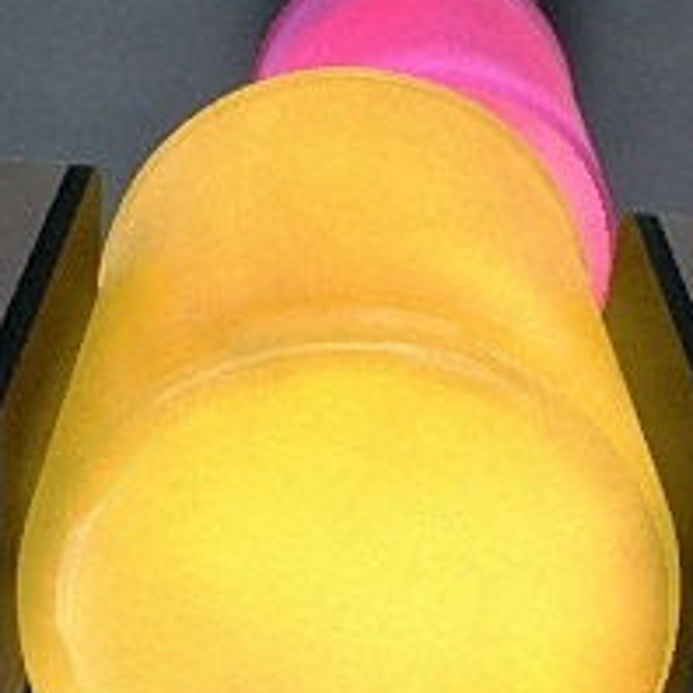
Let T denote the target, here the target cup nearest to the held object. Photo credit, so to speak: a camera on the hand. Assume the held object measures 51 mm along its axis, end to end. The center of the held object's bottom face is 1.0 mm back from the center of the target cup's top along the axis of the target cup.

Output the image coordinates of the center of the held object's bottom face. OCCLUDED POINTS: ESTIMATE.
[345, 308]
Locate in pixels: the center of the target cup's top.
[434, 260]
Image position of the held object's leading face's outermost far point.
[363, 529]
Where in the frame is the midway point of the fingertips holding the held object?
[350, 361]
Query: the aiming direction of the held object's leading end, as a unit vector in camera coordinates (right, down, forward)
[-0.04, -0.33, 0.94]
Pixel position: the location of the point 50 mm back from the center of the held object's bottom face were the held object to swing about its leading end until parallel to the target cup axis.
[345, 614]
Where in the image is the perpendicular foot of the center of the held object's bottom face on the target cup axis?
[435, 264]
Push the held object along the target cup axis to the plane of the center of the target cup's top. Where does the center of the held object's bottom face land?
[345, 304]
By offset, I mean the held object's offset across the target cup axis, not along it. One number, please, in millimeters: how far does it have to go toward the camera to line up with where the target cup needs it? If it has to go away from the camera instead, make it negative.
+3.0 mm
